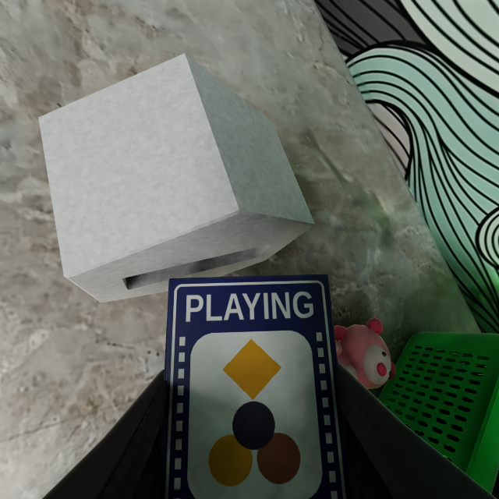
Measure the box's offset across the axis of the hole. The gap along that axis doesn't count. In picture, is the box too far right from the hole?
Yes

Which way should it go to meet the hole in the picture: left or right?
Left

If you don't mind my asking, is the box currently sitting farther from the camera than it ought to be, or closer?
closer

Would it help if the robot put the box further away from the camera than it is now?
Yes

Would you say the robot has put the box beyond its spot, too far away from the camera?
No

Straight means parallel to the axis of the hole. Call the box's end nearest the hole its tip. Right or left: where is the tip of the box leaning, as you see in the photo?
right

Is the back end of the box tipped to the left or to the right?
left

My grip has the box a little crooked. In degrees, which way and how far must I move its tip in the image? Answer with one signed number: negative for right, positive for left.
17°
